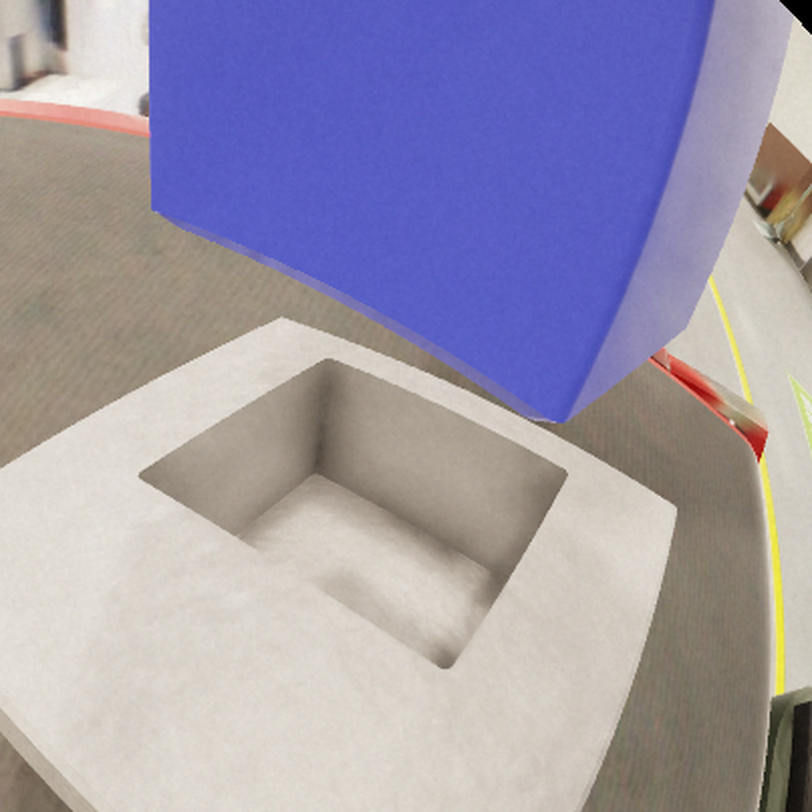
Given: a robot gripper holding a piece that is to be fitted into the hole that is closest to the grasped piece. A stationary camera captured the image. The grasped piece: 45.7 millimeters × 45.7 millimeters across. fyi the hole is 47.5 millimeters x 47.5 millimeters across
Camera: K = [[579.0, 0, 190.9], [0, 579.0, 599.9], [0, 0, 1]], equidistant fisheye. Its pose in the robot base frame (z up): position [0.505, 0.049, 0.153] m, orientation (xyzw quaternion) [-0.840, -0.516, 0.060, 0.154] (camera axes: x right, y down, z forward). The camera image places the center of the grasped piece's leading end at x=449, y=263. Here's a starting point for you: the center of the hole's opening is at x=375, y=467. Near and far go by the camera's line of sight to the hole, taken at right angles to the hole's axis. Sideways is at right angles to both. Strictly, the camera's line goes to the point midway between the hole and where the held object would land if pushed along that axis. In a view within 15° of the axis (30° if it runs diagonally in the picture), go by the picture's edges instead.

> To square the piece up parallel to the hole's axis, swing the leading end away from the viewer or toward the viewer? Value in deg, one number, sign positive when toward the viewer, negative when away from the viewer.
2
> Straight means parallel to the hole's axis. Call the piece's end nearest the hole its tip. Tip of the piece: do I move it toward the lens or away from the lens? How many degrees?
Toward the lens, 2°
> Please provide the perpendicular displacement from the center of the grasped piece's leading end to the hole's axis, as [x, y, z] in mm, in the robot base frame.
[-4.4, -1.0, -1.6]
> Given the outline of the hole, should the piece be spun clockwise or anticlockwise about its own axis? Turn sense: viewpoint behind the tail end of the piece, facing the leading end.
anticlockwise
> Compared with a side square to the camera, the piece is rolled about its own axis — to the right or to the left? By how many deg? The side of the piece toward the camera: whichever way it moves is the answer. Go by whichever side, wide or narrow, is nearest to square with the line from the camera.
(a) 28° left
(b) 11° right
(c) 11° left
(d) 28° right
a
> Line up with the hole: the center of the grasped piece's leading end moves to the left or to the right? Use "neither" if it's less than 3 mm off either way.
left
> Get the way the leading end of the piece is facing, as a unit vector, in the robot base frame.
[0.27, -0.09, -0.96]
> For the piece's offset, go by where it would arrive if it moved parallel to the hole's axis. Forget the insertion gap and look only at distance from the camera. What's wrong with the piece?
Too close to the camera.
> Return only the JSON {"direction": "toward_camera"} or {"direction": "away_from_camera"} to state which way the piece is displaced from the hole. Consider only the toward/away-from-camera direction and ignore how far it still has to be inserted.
{"direction": "toward_camera"}
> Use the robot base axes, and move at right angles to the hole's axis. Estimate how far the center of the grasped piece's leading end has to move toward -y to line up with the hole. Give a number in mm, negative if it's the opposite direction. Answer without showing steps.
1.0
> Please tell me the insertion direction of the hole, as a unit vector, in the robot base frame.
[0.35, -0.07, -0.93]
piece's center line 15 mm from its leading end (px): x=480, y=134
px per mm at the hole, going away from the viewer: 4.2
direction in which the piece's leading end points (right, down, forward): [-0.01, 0.58, 0.82]
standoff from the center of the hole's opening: 31.4 mm
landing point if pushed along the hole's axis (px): x=402, y=484
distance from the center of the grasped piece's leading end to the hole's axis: 4.8 mm
